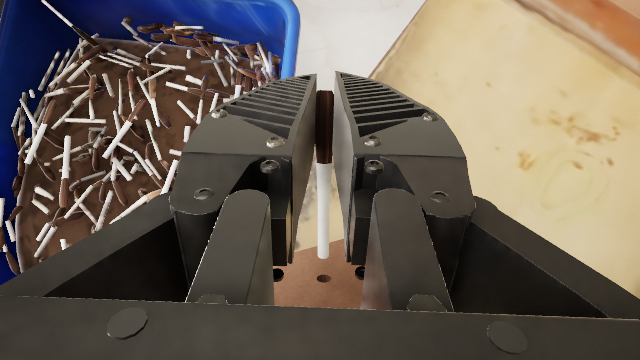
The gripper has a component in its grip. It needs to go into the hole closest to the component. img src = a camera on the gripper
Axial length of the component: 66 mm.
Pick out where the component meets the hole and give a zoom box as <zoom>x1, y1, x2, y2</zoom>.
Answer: <zoom>240, 150, 410, 320</zoom>
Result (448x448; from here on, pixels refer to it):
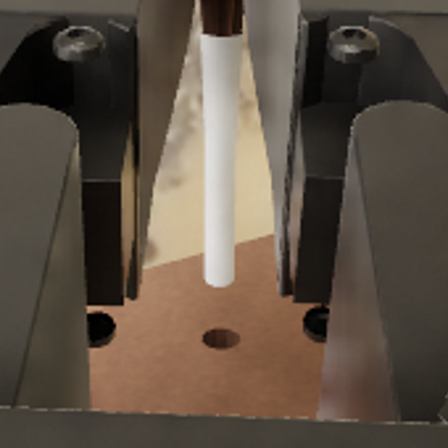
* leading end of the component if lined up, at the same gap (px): (221, 271)
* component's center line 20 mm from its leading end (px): (220, 162)
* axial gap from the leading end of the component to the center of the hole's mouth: 12.3 mm
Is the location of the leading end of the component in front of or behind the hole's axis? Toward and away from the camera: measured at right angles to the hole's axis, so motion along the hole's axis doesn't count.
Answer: in front
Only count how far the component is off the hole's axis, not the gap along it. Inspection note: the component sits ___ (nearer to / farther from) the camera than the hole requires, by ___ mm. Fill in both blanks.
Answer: Nearer to, 2.3 mm
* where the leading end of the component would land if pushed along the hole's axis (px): (218, 347)
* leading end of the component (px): (219, 278)
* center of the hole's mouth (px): (221, 338)
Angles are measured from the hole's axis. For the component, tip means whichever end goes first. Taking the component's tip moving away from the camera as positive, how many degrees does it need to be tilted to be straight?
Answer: -2°
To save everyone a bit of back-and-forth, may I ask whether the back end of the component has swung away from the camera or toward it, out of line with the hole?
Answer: Toward
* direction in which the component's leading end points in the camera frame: [0.00, 0.93, 0.37]
